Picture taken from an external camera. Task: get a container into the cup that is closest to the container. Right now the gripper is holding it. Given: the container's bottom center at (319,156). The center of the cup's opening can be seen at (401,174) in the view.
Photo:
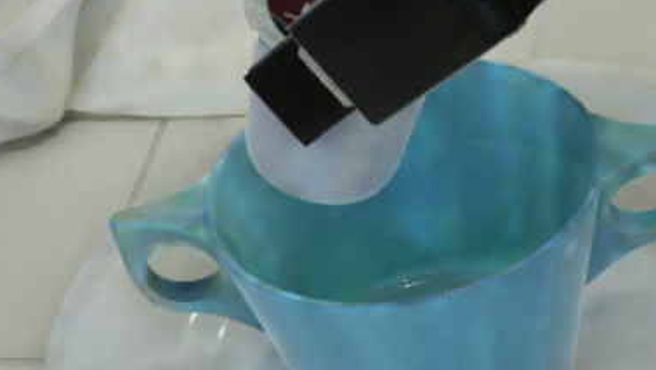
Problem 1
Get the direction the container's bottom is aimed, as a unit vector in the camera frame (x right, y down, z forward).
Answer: [-0.20, 0.74, 0.65]

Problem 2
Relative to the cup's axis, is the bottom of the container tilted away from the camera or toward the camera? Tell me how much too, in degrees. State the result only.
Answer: away, 9°

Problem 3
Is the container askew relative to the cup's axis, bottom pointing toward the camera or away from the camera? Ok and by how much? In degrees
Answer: away, 9°

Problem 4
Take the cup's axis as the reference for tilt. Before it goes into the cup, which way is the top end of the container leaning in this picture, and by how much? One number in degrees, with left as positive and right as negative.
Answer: -20°

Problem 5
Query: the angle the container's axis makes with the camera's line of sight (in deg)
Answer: 48°

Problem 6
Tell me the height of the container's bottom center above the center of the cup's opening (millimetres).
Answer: 7.7 mm

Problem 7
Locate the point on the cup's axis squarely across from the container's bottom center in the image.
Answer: (396,148)

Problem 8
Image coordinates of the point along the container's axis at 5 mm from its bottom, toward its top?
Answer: (323,141)

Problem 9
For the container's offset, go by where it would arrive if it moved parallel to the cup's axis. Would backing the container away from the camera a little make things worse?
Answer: Yes

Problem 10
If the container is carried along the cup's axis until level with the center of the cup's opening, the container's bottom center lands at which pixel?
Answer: (325,182)
